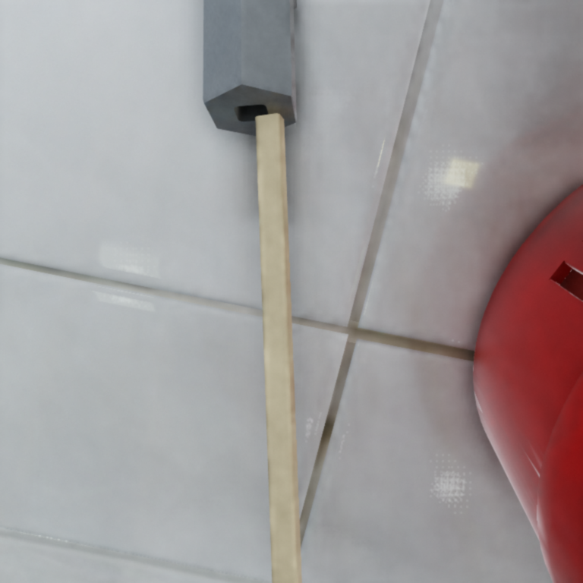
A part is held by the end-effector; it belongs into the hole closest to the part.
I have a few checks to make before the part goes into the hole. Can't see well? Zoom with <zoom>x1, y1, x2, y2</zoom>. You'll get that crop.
<zoom>170, 80, 380, 290</zoom>
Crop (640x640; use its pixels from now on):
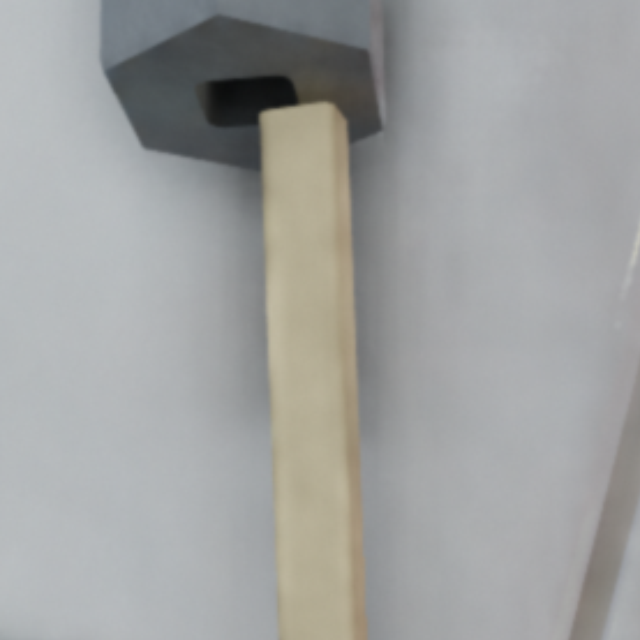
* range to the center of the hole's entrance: 8.5 cm
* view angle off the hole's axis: 60°
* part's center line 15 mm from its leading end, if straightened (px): (308, 372)
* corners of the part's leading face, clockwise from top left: (255, 111), (331, 100), (350, 125), (277, 135)
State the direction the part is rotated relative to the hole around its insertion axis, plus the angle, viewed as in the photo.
counterclockwise, 9°
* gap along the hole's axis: 1.2 mm
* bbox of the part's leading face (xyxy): [255, 100, 350, 135]
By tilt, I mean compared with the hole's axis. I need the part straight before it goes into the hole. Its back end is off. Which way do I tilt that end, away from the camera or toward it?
Toward the camera.
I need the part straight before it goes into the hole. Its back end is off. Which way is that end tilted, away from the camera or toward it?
Away from the camera.
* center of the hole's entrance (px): (249, 102)
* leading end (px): (303, 118)
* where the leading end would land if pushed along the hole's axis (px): (303, 99)
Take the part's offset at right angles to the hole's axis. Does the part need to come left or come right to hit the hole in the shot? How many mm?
Left, 3.1 mm
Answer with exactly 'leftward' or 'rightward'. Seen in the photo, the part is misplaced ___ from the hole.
rightward
